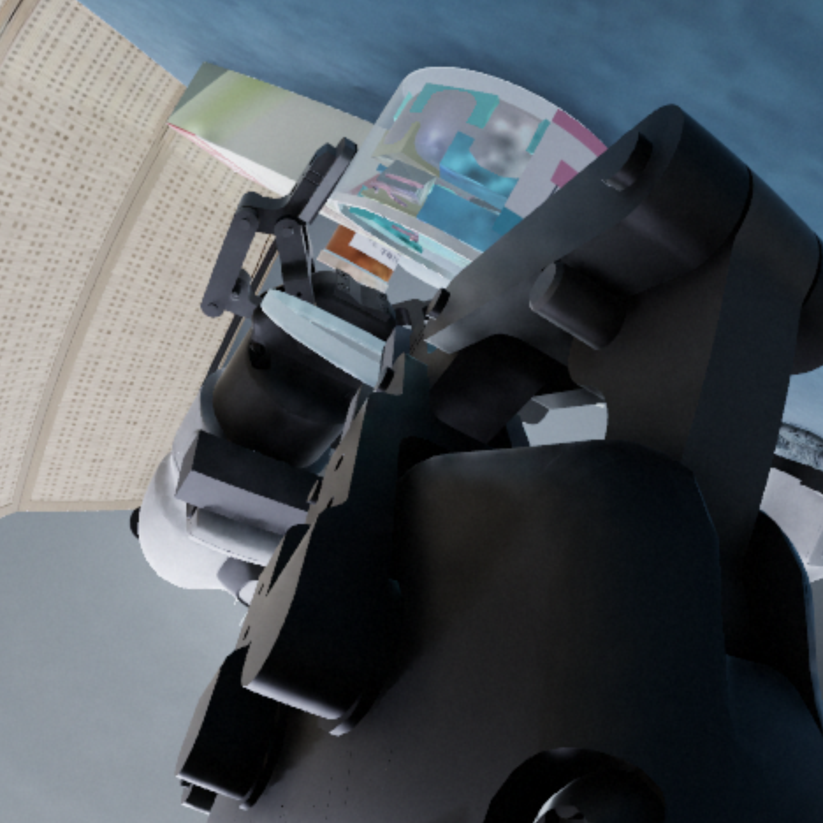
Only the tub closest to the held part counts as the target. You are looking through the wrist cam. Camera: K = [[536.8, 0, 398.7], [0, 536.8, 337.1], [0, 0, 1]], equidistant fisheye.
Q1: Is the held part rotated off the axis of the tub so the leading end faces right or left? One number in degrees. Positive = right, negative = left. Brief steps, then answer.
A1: Leading end at [400, 359]
10 mm back along its center line: [386, 384]
If it were straight, that would be at [386, 384]
The difference has a component of 0.2 px left
At about 2.87 px/mm, that's 0.2 / 2.87 = 0.1 mm
Its tail end leans asin(0.1 / 10) = 1° that way, so its leading end points right
Answer: +1
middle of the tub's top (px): [445, 266]
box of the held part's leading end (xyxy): [269, 289, 528, 434]
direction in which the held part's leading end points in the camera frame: [0.48, -0.87, -0.04]
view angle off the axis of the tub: 84°
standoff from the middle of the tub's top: 37.2 mm
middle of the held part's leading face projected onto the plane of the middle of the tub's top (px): [451, 265]
